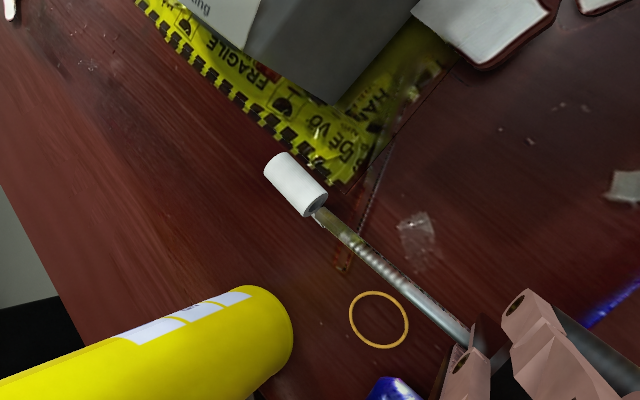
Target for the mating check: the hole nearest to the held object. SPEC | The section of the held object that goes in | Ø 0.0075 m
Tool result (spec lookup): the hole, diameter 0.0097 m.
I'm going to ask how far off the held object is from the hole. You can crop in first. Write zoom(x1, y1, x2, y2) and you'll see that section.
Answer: zoom(270, 150, 370, 250)
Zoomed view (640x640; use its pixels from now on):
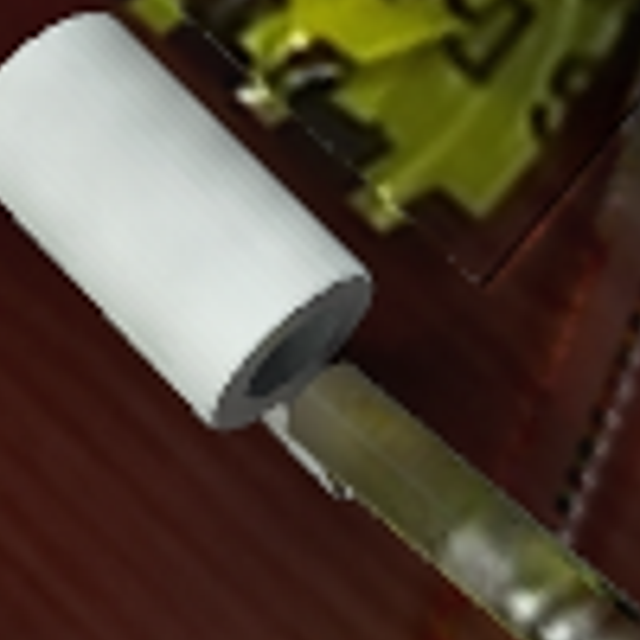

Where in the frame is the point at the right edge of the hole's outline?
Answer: (339, 310)

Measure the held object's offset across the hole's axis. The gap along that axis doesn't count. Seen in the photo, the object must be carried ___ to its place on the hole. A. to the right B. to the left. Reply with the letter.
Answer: A

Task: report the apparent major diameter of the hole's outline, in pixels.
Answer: 126 px

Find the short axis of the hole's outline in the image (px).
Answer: 36 px

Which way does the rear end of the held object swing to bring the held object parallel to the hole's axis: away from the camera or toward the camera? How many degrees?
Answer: Away, 6.4 deg

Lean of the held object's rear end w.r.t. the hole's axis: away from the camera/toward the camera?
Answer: Toward

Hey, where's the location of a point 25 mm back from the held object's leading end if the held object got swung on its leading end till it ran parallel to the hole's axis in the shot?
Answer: (545, 636)

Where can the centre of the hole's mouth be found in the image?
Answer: (293, 354)

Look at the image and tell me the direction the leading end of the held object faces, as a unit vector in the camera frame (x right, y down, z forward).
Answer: [-0.71, -0.59, 0.39]

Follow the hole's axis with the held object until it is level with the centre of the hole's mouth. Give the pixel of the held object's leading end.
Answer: (284, 364)
